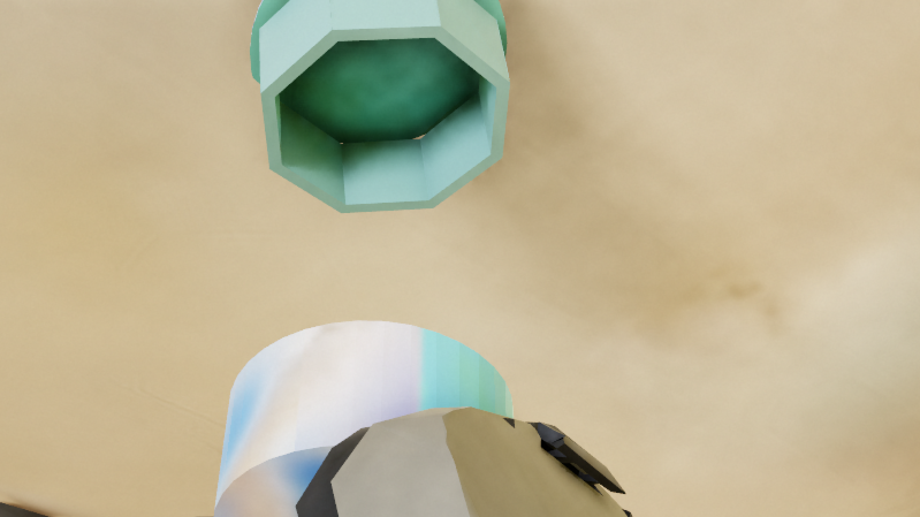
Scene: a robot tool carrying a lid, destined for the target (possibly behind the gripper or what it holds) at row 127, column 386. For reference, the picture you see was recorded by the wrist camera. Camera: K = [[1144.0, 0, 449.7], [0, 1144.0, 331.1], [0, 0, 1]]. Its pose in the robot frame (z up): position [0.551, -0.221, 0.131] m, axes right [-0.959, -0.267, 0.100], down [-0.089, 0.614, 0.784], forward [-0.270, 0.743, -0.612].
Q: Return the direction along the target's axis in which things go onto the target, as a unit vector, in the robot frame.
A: [0.00, 0.00, -1.00]
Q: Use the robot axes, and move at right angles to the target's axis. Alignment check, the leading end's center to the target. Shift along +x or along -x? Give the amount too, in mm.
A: 0 mm
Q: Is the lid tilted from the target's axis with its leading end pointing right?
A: Yes
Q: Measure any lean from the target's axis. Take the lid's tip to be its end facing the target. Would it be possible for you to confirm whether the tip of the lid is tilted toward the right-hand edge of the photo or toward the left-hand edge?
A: It is tilted toward the right-hand edge.
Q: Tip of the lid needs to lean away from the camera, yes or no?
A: Yes
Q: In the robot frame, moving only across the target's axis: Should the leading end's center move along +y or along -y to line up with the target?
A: -y
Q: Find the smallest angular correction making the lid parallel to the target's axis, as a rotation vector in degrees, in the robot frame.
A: [3, -5, 0]
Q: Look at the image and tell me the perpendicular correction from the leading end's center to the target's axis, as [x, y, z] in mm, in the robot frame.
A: [-0.1, -15.3, 0.0]
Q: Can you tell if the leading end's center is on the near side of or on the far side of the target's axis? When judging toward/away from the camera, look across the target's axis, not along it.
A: Far side
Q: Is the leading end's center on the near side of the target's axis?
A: No
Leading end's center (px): [369, 416]
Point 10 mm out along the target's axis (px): [393, 193]
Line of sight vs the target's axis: 41.9 degrees
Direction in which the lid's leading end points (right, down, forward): [-0.01, -0.81, 0.59]
